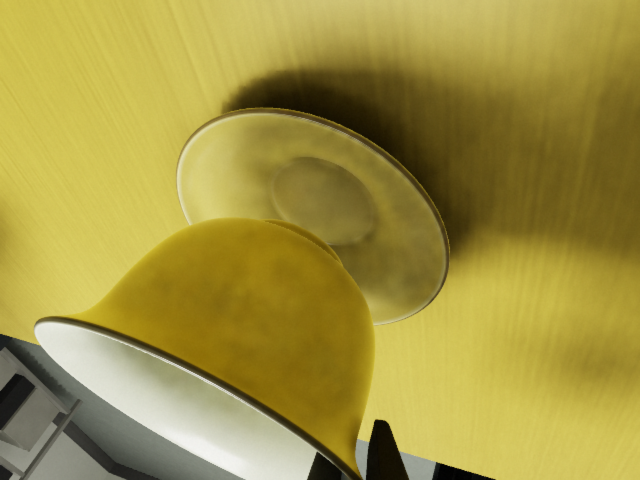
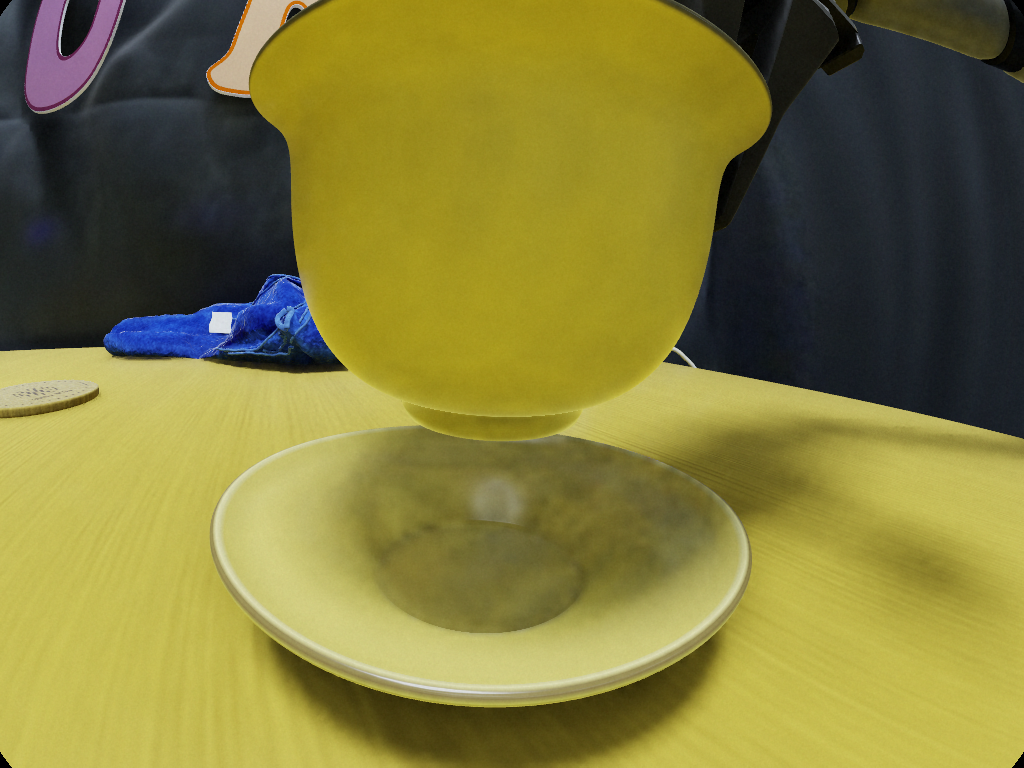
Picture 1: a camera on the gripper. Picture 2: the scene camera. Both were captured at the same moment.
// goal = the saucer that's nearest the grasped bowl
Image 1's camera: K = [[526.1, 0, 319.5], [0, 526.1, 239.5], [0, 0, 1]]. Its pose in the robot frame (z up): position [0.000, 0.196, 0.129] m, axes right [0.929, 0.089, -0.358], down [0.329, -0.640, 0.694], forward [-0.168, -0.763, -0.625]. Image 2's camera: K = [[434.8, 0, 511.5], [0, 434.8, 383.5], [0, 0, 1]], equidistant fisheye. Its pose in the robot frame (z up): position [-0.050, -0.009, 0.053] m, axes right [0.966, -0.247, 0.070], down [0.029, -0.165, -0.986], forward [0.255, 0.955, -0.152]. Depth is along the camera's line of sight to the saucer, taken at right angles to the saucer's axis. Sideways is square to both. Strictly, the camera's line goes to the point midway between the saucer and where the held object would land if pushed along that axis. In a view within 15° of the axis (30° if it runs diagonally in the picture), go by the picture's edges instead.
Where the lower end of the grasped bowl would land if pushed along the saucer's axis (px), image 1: (311, 224)
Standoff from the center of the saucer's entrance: 14 mm
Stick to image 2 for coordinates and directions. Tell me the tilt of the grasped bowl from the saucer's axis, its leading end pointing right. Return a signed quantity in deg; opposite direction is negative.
0
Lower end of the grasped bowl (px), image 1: (294, 255)
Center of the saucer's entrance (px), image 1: (303, 236)
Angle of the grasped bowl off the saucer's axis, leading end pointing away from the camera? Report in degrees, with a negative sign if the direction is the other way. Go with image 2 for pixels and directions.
6
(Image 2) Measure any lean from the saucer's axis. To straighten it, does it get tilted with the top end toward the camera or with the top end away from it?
Top away
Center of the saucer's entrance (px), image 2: (483, 490)
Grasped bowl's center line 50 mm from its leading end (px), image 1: (212, 406)
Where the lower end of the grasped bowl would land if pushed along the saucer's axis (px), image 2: (487, 476)
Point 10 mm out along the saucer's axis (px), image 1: (291, 258)
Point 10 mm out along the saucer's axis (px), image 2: (486, 438)
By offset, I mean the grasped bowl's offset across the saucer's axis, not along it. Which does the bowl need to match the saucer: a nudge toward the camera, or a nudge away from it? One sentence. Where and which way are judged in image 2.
It needs a nudge toward the camera.
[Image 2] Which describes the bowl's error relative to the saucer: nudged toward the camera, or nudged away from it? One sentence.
It's nudged away from the camera.
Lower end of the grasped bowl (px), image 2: (491, 408)
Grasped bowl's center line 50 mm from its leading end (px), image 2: (509, 143)
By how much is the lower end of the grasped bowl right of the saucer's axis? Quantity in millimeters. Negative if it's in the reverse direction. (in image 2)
1
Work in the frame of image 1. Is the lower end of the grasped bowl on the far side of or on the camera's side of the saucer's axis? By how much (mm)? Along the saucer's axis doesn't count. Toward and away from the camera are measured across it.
Camera's side, 8 mm
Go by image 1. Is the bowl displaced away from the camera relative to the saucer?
No
